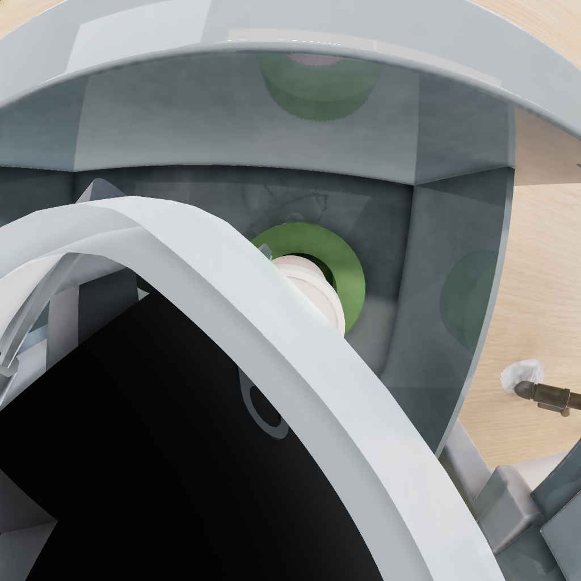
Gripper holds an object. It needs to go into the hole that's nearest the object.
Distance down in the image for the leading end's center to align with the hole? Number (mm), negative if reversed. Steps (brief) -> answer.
Leading end at (291, 290), hole at (297, 291)
Gap along the axis ≈ 9.5 mm
Pushed straight in, it lands at (292, 286)
Its miss has a component of 4.8 px up in the image
Scale that way ≈ 1.51 px/mm
Offset = 4.8 / 1.51 = 3.2 mm
Final answer: 3.2
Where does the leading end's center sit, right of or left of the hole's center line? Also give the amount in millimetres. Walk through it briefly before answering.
Leading end at (291, 290), hole at (297, 291)
Gap along the axis ≈ 9.5 mm
Pushed straight in, it lands at (292, 286)
Its miss has a component of 5.7 px left
Scale that way ≈ 1.56 px/mm
Offset = 5.7 / 1.56 = 3.7 mm
Final answer: Left, 3.7 mm
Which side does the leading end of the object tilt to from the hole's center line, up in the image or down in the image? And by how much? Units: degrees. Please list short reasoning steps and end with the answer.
Leading end at (291, 290)
10 mm back along its center line: (290, 296)
If it were straight, that would be at (290, 295)
The difference has a component of 1.6 px down in the image
At about 1.67 px/mm, that's 1.6 / 1.67 = 1.0 mm
Its tail end leans asin(1.0 / 10) = 6° that way, so its leading end points up in the image
Final answer: Up, 6°
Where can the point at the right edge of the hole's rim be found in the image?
(337, 292)
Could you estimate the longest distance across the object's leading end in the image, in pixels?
72 px
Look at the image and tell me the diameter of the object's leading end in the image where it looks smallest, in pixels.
68 px
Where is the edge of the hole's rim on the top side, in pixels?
(297, 252)
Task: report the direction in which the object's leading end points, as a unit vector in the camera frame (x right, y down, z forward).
[0.08, -0.34, 0.94]
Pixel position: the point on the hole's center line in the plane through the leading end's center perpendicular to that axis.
(297, 295)
